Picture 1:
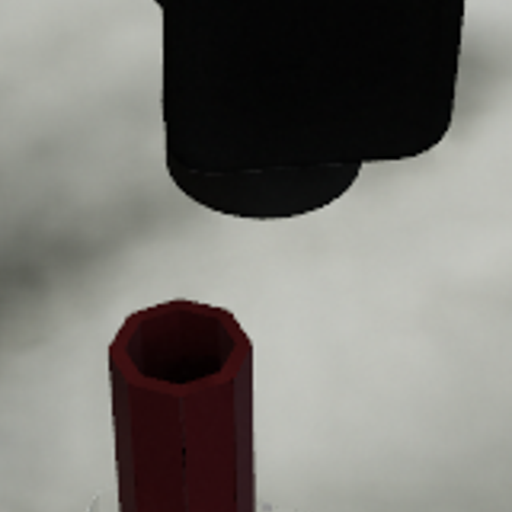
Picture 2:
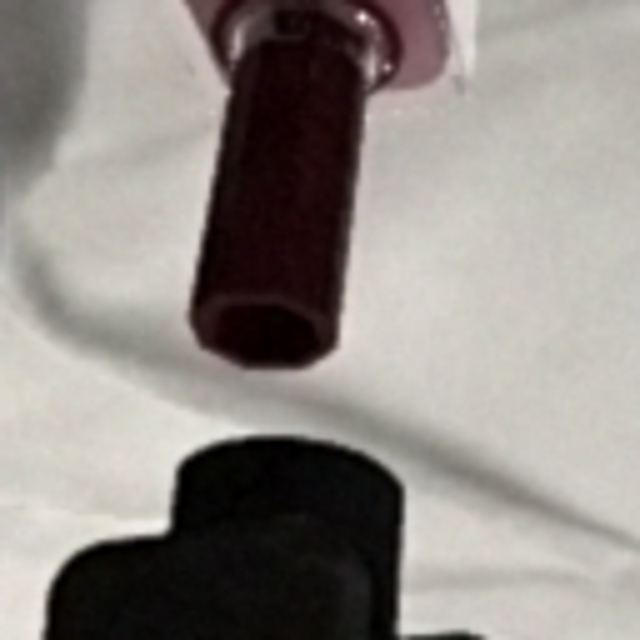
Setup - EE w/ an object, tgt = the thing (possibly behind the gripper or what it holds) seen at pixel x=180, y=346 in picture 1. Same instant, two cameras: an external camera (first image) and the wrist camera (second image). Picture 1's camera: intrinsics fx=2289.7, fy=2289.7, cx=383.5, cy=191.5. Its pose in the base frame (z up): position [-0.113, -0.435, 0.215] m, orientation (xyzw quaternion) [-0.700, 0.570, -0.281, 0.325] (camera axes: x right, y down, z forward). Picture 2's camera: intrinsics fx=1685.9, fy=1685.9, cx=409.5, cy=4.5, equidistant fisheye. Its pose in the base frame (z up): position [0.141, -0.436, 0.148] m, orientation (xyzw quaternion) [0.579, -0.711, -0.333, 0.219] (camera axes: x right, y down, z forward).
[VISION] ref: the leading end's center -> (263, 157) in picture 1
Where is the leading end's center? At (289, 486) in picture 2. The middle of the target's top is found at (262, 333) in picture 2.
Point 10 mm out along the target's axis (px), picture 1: (176, 261)
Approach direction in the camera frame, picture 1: [-0.02, 0.78, 0.63]
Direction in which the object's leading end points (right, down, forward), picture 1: [-0.04, 0.76, 0.65]
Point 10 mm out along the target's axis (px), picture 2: (247, 439)
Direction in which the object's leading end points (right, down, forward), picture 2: [0.04, -0.74, 0.67]
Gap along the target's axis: 18 mm
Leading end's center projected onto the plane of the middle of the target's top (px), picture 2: (315, 286)
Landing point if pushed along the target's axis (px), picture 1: (266, 310)
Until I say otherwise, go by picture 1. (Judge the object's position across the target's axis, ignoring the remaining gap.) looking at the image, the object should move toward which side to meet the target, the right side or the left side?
the left side
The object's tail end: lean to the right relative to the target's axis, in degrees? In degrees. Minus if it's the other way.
1
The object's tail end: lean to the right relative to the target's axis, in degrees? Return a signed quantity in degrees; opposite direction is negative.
1
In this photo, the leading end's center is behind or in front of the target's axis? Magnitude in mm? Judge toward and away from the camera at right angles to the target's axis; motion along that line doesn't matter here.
Behind, 4 mm
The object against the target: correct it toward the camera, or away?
toward the camera
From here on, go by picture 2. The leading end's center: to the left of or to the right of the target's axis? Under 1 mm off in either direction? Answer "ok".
Right
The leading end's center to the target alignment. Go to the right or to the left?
Left
